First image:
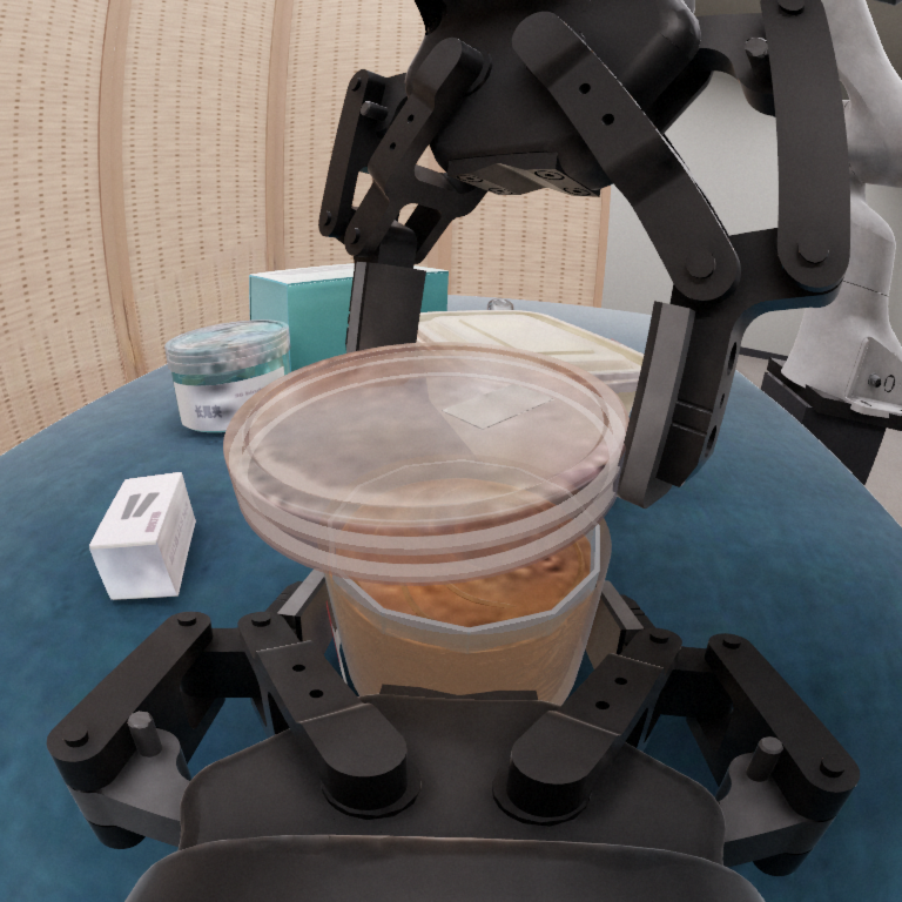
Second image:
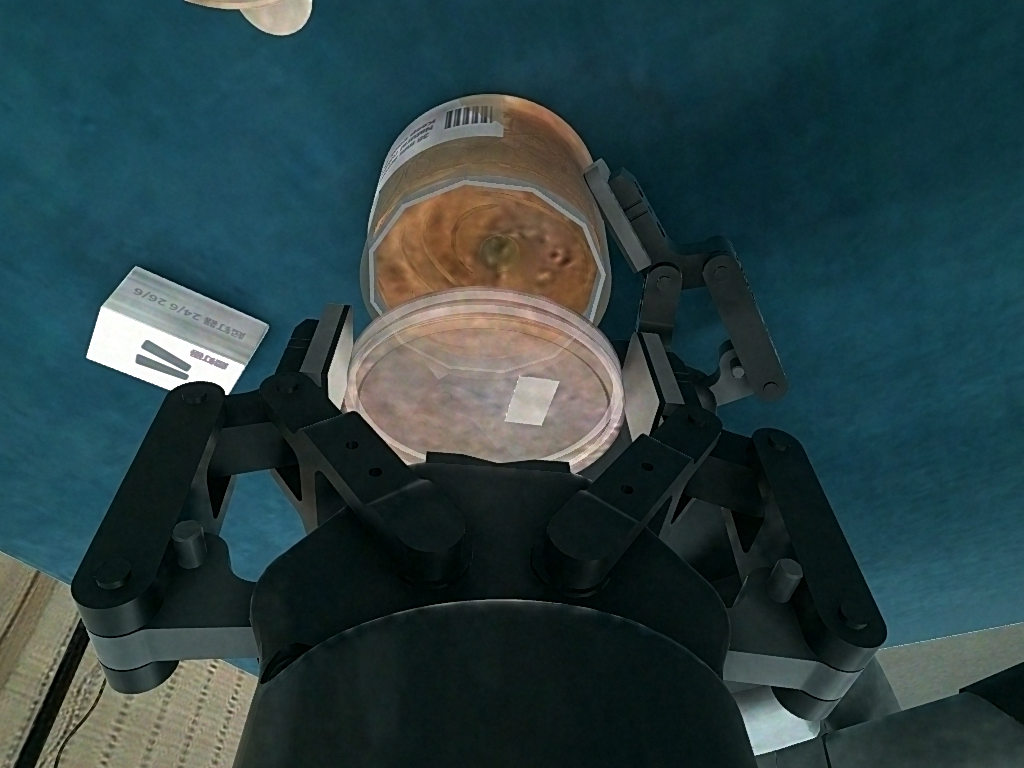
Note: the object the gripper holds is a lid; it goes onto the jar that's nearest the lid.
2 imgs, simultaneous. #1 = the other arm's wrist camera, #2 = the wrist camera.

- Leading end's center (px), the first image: (427, 444)
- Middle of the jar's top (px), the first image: (465, 525)
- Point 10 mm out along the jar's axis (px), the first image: (466, 495)
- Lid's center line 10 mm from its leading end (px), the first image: (425, 404)
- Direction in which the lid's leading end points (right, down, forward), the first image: [0.03, 0.87, 0.49]
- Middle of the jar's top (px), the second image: (486, 288)
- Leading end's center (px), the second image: (485, 390)
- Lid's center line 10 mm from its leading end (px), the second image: (484, 415)
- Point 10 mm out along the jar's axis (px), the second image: (485, 307)
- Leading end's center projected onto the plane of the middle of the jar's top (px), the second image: (486, 326)
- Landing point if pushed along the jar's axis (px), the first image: (427, 552)

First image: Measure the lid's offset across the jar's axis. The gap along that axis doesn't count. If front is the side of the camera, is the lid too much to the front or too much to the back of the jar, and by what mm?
Too much to the front, 12.7 mm.

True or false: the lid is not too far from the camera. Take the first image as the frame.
True

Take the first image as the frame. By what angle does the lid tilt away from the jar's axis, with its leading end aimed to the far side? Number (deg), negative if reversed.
3
